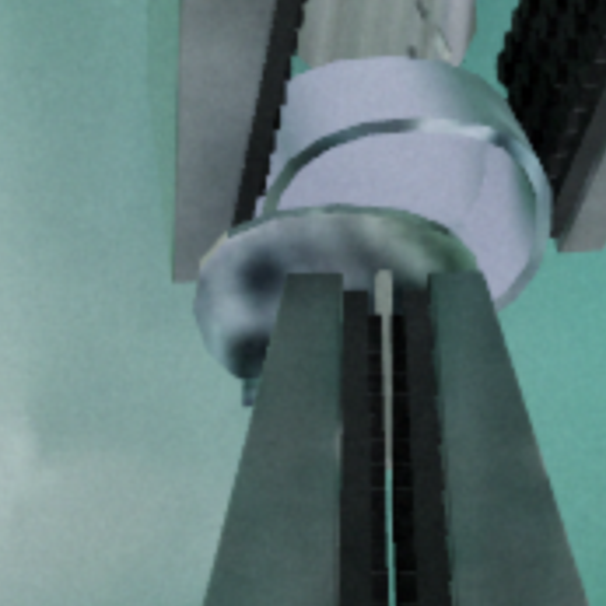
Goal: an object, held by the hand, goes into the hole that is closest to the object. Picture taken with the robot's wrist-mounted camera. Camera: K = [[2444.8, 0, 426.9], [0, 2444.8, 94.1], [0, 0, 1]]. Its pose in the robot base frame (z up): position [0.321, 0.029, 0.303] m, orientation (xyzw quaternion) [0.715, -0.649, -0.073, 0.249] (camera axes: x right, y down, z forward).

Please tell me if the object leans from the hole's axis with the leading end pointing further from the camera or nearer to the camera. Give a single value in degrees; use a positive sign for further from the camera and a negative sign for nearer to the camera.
-4

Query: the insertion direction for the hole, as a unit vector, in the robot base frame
[0.00, 0.00, -1.00]

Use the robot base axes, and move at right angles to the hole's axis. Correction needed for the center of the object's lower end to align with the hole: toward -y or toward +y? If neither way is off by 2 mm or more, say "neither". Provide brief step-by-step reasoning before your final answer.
Move to the right ≈ 7.5 mm, along [0.44, -0.90, 0.00]
Move further from the camera ≈ 5.0 mm, along [-0.90, -0.44, 0.00]
y: 7.5 × -0.9 + 5.0 × -0.44 = -9.0 mm
Answer: -y

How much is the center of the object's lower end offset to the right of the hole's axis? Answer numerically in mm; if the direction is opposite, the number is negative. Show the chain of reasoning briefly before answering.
Leading end at [339, 299], hole at [406, 230]
Gap along the axis ≈ 13.8 mm
Pushed straight in, it lands at [310, 216]
Its miss has a component of 84.7 px to the left
Scale that way ≈ 11.34 px/mm
Offset = 84.7 / 11.34 = 7.5 mm
Answer: -7.5

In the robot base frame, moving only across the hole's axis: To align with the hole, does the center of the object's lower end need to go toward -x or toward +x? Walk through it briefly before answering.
Move to the right ≈ 7.5 mm, along [0.44, -0.90, 0.00]
Move further from the camera ≈ 5.0 mm, along [-0.90, -0.44, 0.00]
x: 7.5 × 0.44 + 5.0 × -0.9 = -1.2 mm
Answer: -x

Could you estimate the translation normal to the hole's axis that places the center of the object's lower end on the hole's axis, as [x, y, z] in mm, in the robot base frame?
[-1.1, -8.9, 0.0]

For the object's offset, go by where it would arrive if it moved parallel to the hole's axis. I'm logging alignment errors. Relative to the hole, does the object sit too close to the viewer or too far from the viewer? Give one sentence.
It sits too close to the viewer.

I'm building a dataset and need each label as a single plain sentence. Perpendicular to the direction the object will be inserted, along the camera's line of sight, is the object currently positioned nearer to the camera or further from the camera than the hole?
It is positioned nearer to the camera.
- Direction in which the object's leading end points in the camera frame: [-0.03, -0.58, 0.81]
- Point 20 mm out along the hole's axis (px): [458, 352]
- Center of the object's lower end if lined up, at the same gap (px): [441, 311]
